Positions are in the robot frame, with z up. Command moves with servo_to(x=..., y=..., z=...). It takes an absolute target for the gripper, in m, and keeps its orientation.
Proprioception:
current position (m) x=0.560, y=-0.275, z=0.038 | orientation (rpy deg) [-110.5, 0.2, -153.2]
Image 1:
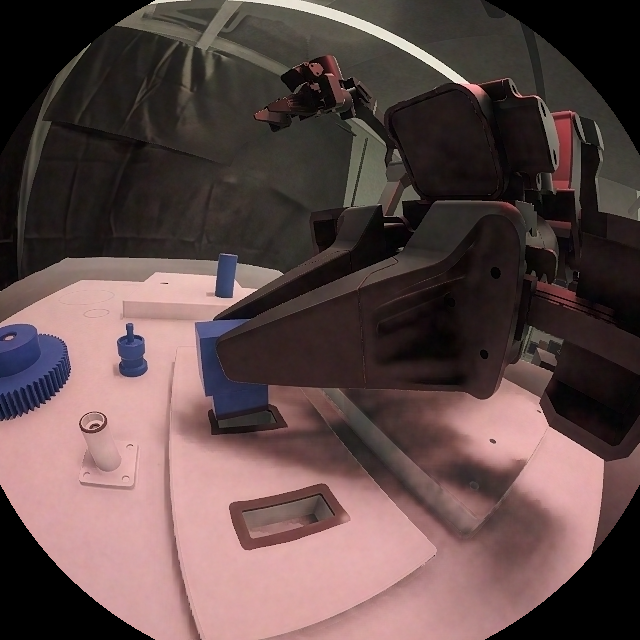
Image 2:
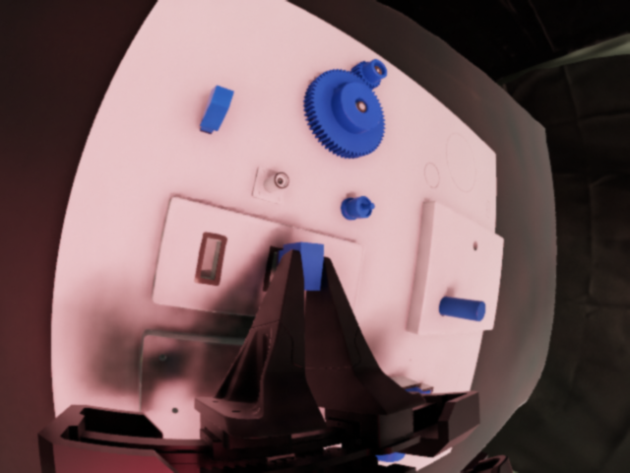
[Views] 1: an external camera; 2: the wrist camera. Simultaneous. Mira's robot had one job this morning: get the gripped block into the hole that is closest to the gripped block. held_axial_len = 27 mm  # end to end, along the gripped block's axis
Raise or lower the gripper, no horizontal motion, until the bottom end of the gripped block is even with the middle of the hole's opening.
servo_to(x=0.560, y=-0.275, z=0.035)
